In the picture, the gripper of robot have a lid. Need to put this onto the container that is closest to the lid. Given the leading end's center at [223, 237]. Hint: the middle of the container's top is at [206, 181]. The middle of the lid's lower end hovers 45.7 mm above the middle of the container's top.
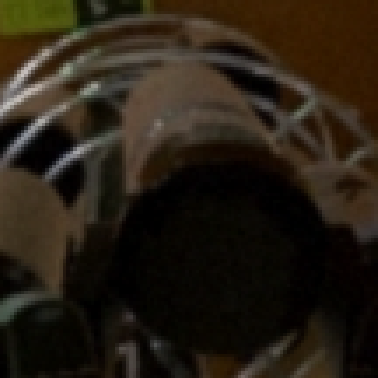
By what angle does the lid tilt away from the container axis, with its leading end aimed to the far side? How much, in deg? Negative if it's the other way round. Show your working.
If it were straight, the lid would be seen about 23° from end-on
It's seen about 27° from end-on
Its tail end leans 27 - 23 = 4° to the far side, so its leading end points to the near side
Answer: -4
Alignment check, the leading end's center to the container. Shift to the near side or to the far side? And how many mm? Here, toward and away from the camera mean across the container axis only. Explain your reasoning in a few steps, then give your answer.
Leading end at [223, 237], container at [206, 181]
Gap along the axis ≈ 45.7 mm
Pushed straight on, it lands at [201, 174]
Its miss has a component of 8.5 px to the near side
Scale that way ≈ 3.51 px/mm
Offset = 8.5 / 3.51 = 2.4 mm
Answer: far side, 2.4 mm
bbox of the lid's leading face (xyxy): [118, 139, 326, 325]
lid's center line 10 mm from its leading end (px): [223, 259]
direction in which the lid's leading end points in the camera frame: [-0.04, -0.38, 0.92]
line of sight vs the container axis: 19°
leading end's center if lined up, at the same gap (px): [230, 245]
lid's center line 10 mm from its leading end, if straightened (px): [229, 255]
